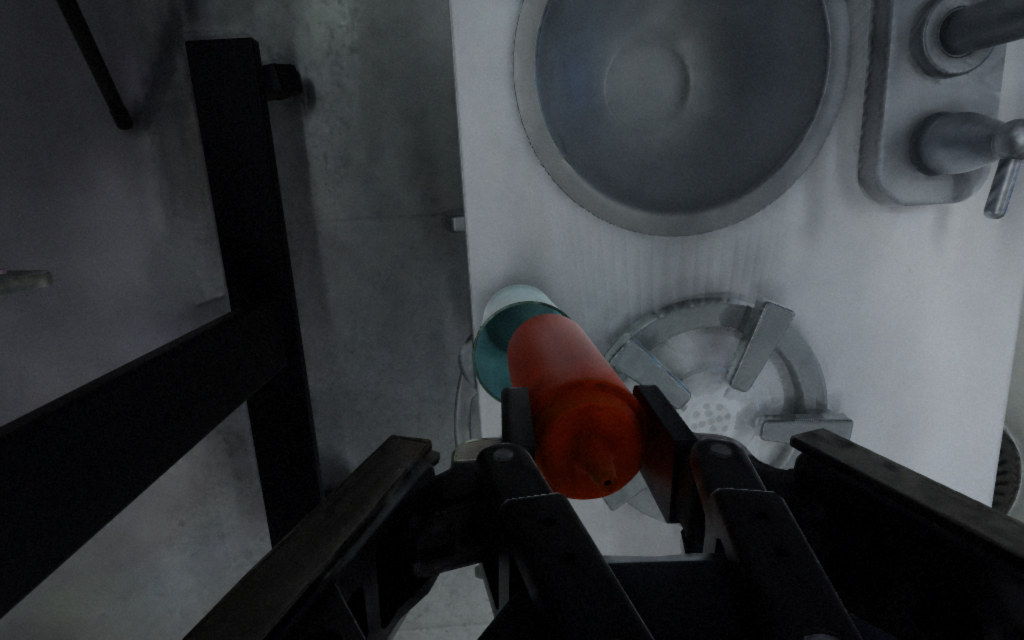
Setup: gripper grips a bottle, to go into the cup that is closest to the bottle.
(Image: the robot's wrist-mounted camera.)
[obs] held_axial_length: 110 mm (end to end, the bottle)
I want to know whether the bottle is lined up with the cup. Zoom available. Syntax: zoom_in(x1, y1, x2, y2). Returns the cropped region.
zoom_in(410, 220, 690, 500)
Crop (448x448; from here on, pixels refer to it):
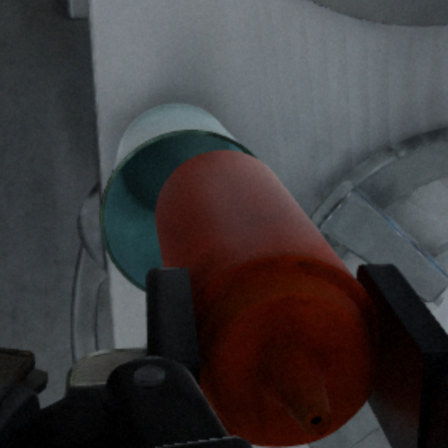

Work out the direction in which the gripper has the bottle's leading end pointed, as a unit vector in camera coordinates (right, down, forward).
[-0.06, -0.23, 0.97]

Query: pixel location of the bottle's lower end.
(221, 213)

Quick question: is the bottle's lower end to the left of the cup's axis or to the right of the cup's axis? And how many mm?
right, 8 mm

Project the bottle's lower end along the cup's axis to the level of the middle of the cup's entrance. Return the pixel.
(219, 207)

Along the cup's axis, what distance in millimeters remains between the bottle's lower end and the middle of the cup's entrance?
6 mm

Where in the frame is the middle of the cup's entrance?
(189, 218)

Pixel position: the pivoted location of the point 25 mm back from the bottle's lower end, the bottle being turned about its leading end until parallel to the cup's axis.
(232, 244)

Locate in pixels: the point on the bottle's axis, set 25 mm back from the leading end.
(234, 244)

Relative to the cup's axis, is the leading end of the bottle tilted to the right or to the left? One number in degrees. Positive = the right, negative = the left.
-1
